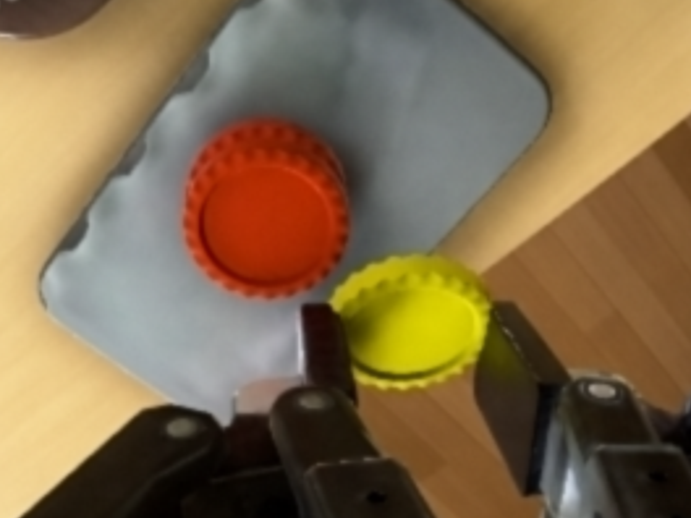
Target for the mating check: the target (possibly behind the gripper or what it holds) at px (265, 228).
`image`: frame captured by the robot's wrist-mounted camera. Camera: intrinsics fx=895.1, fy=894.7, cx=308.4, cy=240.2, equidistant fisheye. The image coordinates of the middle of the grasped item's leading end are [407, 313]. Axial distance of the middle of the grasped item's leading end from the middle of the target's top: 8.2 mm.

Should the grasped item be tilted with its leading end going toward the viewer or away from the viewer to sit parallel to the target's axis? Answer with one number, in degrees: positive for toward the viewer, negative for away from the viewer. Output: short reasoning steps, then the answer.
If it were straight, the grasped item would be seen about 32° from end-on
It's seen about 48° from end-on
Its rear end leans 48 - 32 = 16° away from the viewer, so its leading end points toward the viewer
=> -16

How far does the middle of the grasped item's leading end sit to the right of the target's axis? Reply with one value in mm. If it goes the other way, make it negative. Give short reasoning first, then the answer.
Leading end at [407, 313], target at [265, 228]
Gap along the axis ≈ 8.2 mm
Pushed straight on, it lands at [403, 292]
Its miss has a component of 134.9 px to the right
Scale that way ≈ 5.15 px/mm
Offset = 134.9 / 5.15 = 26.2 mm
=> +26.2

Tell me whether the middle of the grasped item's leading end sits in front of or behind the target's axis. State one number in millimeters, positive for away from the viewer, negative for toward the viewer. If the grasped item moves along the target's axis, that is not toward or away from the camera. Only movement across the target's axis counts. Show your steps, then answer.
Leading end at [407, 313], target at [265, 228]
Gap along the axis ≈ 8.2 mm
Pushed straight on, it lands at [403, 292]
Its miss has a component of 71.2 px away from the viewer
Scale that way ≈ 4.56 px/mm
Offset = 71.2 / 4.56 = 15.6 mm
=> +15.6

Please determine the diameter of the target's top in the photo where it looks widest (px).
167

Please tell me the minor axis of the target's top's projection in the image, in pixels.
149

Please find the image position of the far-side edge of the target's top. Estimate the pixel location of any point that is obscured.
[272, 300]

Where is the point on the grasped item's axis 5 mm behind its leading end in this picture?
[411, 333]

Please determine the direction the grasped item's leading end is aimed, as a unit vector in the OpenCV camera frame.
[-0.06, -0.67, 0.74]
